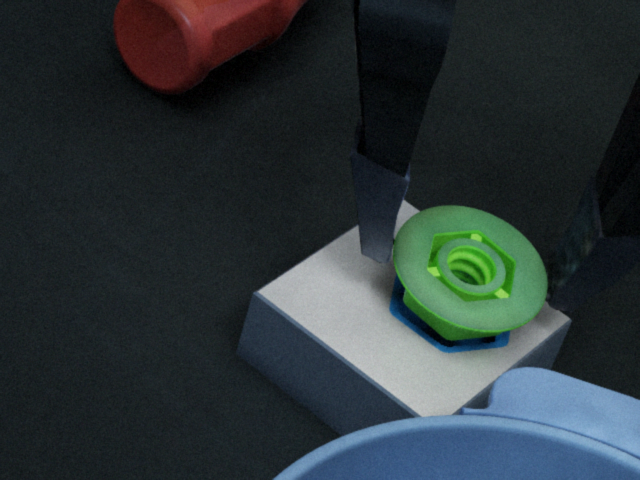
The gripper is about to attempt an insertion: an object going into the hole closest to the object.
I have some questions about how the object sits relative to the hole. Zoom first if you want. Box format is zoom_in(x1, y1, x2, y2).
zoom_in(380, 230, 580, 430)
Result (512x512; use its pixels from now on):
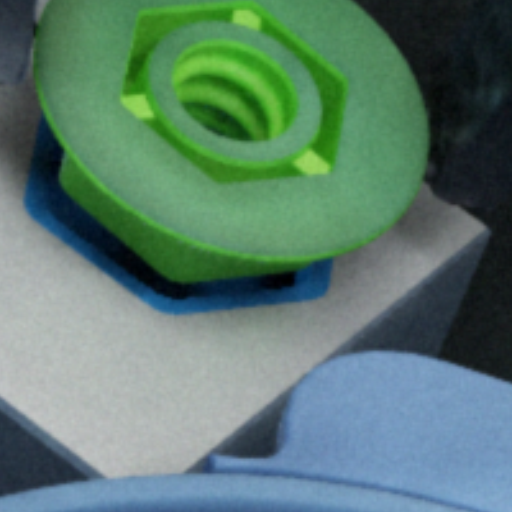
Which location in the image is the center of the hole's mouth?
(184, 194)
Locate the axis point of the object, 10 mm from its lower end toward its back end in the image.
(228, 103)
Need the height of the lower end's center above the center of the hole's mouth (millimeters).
2.9 mm
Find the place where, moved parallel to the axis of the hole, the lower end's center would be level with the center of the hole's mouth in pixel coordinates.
(185, 196)
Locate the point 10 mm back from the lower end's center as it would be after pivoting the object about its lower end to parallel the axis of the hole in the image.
(224, 94)
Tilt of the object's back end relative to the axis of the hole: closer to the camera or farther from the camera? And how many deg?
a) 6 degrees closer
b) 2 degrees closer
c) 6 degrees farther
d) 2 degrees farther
a
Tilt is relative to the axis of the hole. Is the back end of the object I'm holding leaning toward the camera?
Yes.
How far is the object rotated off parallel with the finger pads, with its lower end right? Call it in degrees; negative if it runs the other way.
0
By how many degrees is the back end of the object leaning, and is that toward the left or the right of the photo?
4°, toward the right.
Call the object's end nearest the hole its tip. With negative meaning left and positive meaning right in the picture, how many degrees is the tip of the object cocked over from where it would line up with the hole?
-4°
